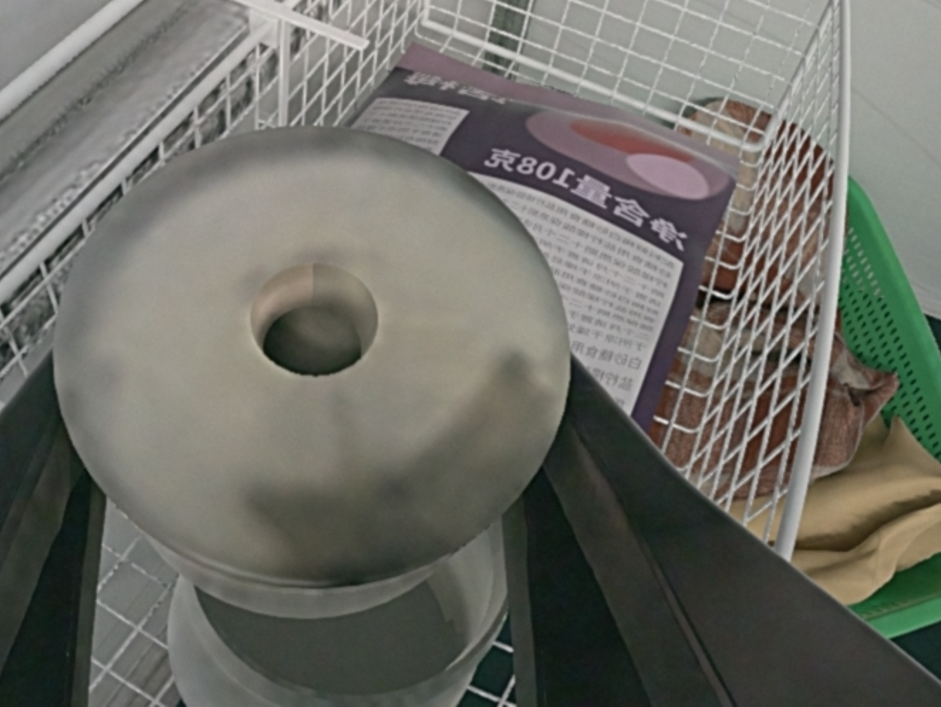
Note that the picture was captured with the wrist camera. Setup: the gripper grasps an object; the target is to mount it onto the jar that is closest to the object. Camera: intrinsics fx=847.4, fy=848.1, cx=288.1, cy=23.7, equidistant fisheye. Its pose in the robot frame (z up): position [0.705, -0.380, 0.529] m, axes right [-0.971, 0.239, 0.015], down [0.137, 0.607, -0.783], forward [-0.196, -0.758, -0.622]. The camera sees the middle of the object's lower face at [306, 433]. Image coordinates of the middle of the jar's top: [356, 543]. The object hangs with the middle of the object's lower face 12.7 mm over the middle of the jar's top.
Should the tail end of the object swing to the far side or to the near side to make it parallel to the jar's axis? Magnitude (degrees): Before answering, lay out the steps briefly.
If it were straight, the object would be seen about 24° from end-on
It's seen about 18° from end-on
Its tail end leans 24 - 18 = 6° to the near side, so its bottom points to the far side
Answer: 6° to the far side

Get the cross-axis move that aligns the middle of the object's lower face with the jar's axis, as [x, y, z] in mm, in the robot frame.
[-4.1, 13.2, 0.0]

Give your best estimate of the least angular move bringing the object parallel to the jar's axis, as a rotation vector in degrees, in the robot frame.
[6, -2, 0]

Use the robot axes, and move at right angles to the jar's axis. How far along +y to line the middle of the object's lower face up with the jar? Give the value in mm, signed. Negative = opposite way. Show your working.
Move right ≈ 9.2 mm, along [-0.91, 0.41, 0.00]
Move to the far side ≈ -10.4 mm, along [-0.41, -0.91, 0.00]
y: 9.2 × 0.41 + -10.4 × -0.91 = 13.2 mm
Answer: 13.2

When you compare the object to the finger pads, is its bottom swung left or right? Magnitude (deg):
0°

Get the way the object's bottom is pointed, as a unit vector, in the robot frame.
[-0.04, -0.10, -0.99]

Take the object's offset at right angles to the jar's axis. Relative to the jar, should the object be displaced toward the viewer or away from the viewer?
Toward the viewer

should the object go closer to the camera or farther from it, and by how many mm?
closer to the camera, 10.4 mm

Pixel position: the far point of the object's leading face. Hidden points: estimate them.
[335, 273]

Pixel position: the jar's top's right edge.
[523, 560]

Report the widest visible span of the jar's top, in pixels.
334

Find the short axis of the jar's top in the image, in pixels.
300

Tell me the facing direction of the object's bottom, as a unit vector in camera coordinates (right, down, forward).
[0.00, 0.71, 0.70]

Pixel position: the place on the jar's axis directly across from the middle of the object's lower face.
[365, 516]

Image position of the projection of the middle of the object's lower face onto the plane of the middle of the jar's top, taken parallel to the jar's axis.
[303, 468]
